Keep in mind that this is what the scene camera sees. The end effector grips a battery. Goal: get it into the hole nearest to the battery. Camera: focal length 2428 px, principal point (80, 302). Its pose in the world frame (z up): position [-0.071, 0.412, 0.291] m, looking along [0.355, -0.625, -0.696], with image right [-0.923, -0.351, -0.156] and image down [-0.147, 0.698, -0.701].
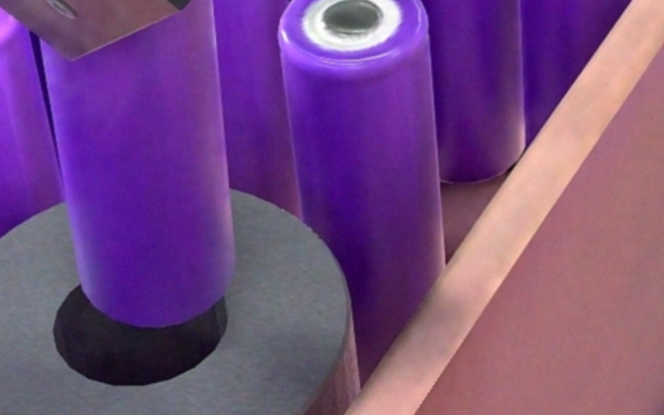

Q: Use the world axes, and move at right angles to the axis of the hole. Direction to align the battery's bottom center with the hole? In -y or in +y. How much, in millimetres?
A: +y, 2.4 mm
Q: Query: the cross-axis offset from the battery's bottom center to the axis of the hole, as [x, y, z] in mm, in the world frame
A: [2.2, 2.4, 0.0]
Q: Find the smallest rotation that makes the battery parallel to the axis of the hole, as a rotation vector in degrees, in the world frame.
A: [4, 5, 0]
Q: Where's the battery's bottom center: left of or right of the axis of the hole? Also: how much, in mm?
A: Right, 3.0 mm
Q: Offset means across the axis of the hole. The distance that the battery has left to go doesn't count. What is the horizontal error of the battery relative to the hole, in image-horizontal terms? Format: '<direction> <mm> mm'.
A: right 3.0 mm
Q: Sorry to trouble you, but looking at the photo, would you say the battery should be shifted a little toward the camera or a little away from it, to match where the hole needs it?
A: toward
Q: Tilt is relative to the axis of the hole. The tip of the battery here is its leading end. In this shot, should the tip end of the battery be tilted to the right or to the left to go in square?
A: It should be tilted to the right.
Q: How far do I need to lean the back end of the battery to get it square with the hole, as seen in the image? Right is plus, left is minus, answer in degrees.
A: -2.1°
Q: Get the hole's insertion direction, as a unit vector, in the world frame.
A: [0.00, 0.00, -1.00]
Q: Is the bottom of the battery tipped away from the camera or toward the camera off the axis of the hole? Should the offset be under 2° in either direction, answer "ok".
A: Away
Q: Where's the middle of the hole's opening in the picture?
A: (140, 321)
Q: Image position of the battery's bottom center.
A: (157, 271)
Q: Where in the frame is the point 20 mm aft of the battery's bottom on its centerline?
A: (142, 152)
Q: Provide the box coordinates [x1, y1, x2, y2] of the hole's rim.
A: [52, 259, 228, 386]
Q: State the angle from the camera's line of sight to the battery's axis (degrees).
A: 40.4°
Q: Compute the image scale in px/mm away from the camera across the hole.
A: 6.1
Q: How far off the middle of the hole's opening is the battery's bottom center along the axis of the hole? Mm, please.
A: 6.3 mm
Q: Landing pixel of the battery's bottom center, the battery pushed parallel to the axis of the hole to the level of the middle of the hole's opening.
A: (164, 309)
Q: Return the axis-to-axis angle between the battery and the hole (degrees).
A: 6.3°
